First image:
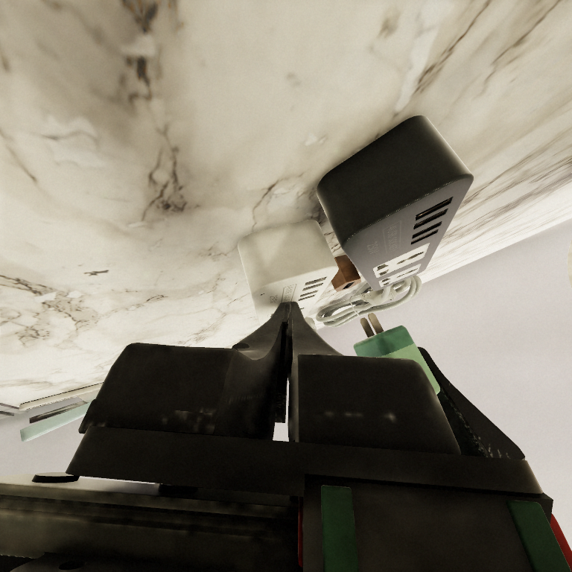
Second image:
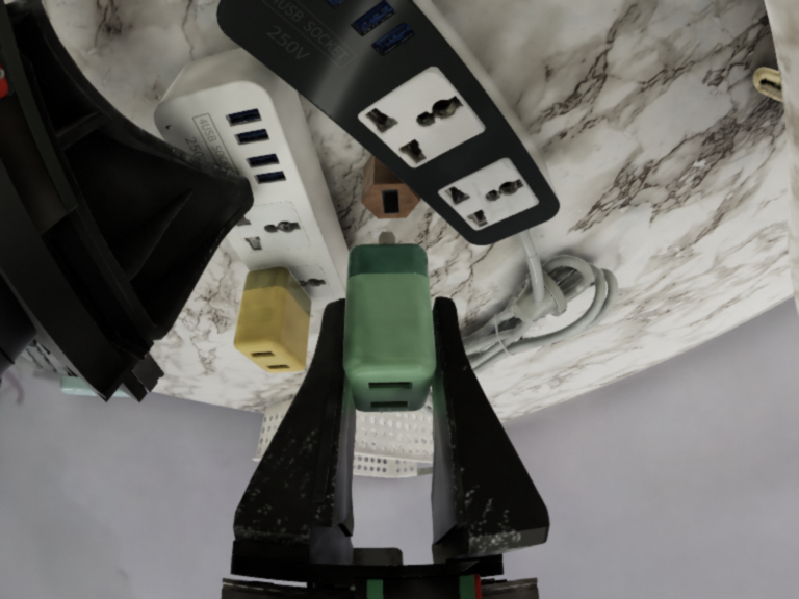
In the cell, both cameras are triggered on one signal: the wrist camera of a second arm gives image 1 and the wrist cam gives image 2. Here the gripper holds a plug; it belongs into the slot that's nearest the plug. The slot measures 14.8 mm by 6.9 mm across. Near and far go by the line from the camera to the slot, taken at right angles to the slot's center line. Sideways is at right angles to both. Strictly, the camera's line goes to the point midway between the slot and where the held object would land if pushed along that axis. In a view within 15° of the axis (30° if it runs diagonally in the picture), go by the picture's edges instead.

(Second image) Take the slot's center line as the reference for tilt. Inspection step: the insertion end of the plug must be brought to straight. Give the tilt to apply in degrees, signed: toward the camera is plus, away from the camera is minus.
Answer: 3°
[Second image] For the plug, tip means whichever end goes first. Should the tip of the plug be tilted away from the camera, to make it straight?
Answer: No
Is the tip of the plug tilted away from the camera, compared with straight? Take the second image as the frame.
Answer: Yes
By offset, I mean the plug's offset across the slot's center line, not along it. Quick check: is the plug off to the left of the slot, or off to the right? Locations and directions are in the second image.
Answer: It's off to the left.
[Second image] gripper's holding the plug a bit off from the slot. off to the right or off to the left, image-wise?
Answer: to the left
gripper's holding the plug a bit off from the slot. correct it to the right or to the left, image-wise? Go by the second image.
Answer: to the right
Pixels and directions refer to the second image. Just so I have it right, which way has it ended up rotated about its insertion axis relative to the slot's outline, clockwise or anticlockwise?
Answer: Clockwise
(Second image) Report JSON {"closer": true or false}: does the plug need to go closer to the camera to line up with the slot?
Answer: {"closer": false}
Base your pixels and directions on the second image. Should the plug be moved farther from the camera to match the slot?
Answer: Yes
